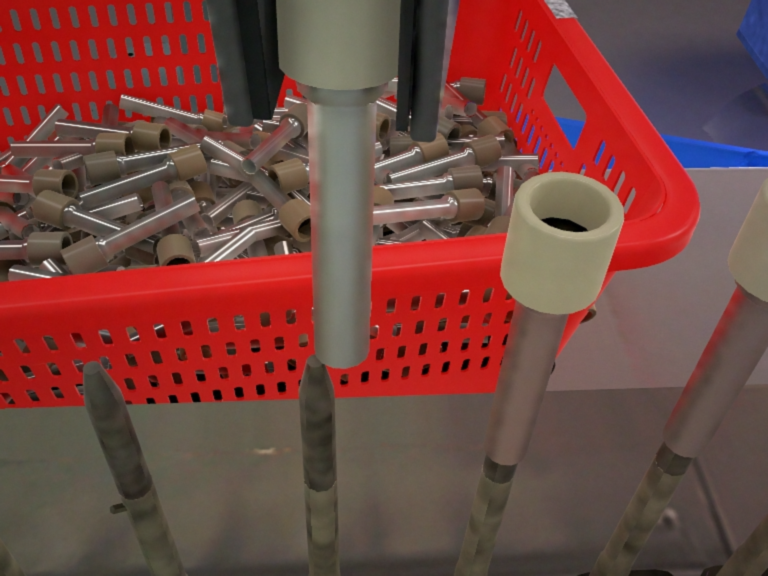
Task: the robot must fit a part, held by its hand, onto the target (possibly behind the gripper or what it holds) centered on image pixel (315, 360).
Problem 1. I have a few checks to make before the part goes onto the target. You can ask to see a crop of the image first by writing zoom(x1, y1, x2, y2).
zoom(220, 190, 420, 390)
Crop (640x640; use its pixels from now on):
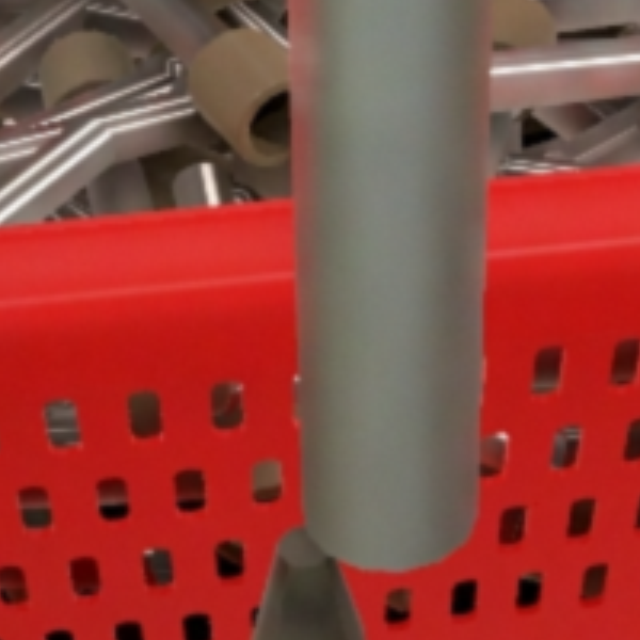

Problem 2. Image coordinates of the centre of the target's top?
(305, 546)

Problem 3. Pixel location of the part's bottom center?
(389, 510)

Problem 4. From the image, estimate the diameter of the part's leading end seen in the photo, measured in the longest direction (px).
175 px

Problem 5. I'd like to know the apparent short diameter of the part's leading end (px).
118 px

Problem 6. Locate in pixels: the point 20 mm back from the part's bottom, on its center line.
(390, 281)

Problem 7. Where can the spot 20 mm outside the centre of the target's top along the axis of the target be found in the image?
(297, 359)

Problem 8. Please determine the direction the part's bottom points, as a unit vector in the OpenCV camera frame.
[-0.03, 0.79, 0.62]

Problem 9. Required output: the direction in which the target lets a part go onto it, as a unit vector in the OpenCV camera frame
[-0.04, 0.69, 0.72]

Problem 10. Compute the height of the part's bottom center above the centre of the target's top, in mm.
9.7 mm

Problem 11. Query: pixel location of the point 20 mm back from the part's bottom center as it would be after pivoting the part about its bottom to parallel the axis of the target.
(389, 309)

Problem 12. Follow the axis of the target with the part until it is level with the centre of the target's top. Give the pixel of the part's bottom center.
(390, 597)

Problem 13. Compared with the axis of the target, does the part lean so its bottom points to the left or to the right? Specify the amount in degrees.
0°

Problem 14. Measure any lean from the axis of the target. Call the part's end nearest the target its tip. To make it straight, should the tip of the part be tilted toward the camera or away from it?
The tip should be tilted 8° away from the camera.

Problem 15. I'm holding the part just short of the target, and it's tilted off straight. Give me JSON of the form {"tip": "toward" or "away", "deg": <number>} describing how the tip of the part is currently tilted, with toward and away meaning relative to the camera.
{"tip": "toward", "deg": 8}

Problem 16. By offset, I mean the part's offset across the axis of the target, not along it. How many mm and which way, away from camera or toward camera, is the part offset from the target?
4.9 mm toward the camera.
